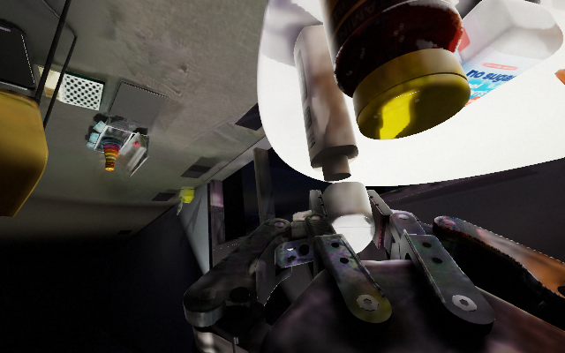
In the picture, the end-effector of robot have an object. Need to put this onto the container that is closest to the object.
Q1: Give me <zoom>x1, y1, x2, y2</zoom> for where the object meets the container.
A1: <zoom>300, 170, 400, 270</zoom>
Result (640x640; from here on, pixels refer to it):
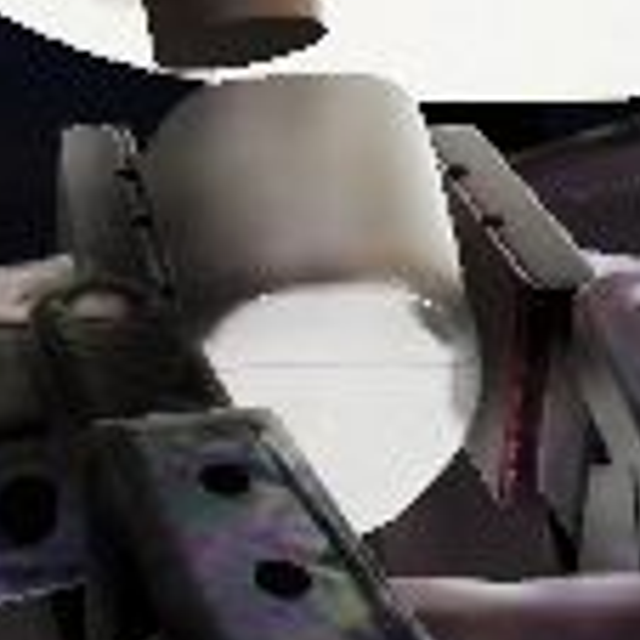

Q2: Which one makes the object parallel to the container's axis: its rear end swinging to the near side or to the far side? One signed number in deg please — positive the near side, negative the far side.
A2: -27

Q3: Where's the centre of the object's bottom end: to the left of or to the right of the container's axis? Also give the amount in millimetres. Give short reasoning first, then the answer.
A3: Leading end at (272, 225), container at (241, 45)
Gap along the axis ≈ 18.6 mm
Pushed straight on, it lands at (238, 51)
Its miss has a component of 4.0 px left
Scale that way ≈ 9.84 px/mm
Offset = 4.0 / 9.84 = 0.4 mm
Final answer: 0.4 mm left

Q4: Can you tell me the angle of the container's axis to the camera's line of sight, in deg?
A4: 74

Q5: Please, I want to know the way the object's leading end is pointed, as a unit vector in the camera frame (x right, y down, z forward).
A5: [0.01, -0.71, 0.70]

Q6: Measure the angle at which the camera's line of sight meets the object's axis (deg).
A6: 53
